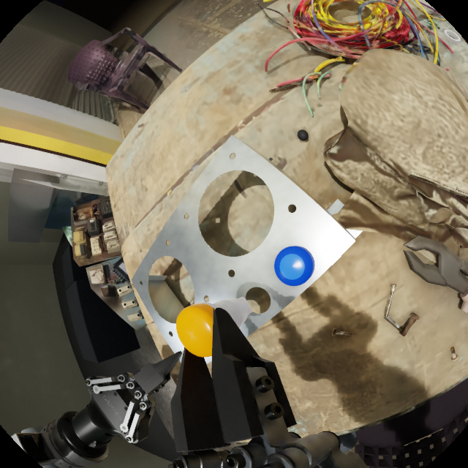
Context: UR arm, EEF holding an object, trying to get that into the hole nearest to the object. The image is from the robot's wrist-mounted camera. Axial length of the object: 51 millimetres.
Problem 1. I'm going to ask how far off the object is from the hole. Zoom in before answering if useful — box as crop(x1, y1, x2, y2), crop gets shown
crop(200, 250, 320, 370)
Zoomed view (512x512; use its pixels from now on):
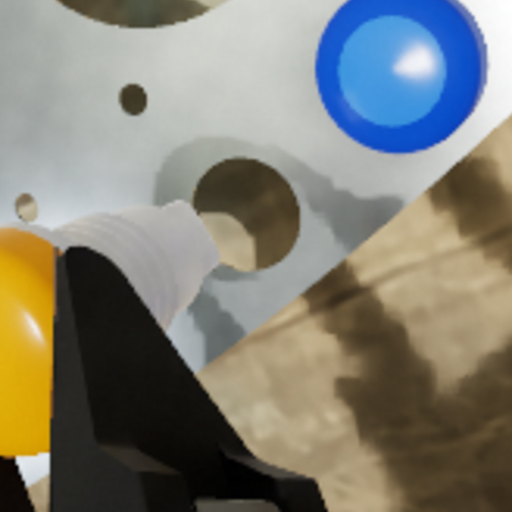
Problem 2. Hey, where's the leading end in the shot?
[175, 245]
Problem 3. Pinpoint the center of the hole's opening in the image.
[244, 215]
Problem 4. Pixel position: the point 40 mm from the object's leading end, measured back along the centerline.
[22, 333]
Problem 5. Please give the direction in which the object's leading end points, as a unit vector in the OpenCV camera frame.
[0.48, 0.03, 0.88]
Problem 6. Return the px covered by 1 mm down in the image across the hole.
5.3
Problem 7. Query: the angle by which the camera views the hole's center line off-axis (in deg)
27 degrees
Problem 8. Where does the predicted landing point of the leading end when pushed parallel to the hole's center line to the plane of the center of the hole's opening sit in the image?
[240, 208]
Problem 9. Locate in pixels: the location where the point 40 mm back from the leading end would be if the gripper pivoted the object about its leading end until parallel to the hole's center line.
[20, 328]
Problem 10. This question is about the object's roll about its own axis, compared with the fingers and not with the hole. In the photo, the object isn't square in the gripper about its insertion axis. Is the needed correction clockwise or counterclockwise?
Counterclockwise
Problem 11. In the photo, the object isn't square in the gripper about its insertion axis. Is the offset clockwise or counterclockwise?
Clockwise
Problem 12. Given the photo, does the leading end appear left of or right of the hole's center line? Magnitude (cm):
Left, 0.09 cm
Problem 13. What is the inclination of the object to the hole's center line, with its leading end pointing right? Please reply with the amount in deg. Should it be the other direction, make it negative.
0
